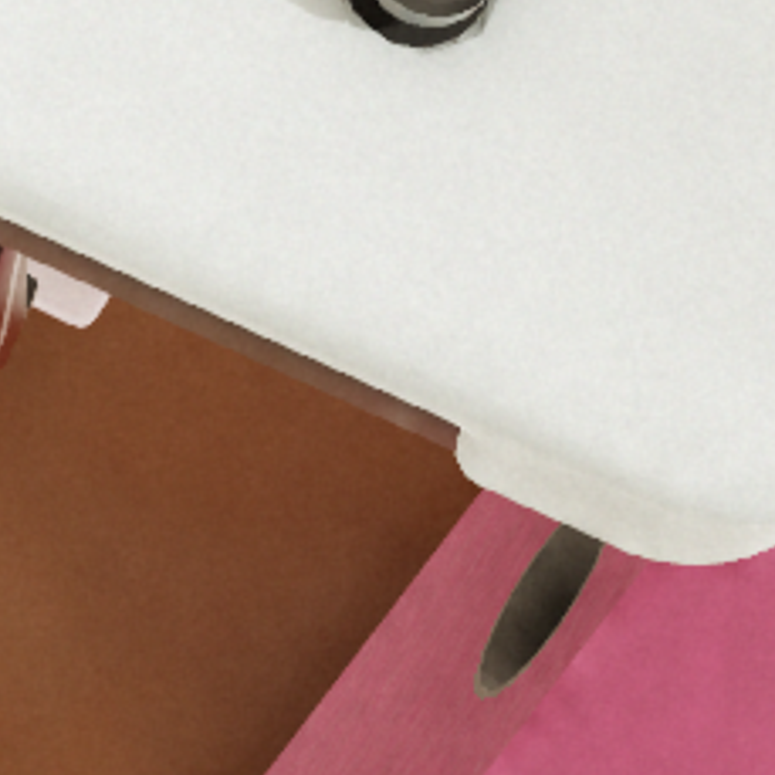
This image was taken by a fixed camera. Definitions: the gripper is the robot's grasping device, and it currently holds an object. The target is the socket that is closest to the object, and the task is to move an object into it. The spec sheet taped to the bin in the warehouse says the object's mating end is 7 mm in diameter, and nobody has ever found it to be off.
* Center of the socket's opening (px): (545, 592)
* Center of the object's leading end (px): (117, 277)
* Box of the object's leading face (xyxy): [86, 221, 149, 333]
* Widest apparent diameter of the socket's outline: 230 px
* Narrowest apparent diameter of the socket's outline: 56 px
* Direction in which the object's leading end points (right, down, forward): [0.87, 0.49, -0.01]
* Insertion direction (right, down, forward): [0.82, 0.52, 0.23]
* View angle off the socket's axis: 76°
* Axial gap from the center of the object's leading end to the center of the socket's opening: 25.1 mm
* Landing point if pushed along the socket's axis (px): (545, 549)
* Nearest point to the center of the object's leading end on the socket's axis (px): (114, 318)
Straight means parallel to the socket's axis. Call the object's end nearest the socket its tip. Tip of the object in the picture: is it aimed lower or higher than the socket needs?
higher
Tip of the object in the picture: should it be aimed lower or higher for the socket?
lower
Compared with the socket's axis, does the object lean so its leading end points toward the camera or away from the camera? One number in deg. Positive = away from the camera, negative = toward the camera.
-14
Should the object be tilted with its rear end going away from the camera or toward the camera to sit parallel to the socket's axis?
Toward
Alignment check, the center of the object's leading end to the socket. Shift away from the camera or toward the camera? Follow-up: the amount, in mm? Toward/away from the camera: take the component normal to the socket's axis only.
Toward, 4.7 mm
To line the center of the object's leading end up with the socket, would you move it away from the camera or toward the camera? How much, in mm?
Toward, 4.7 mm
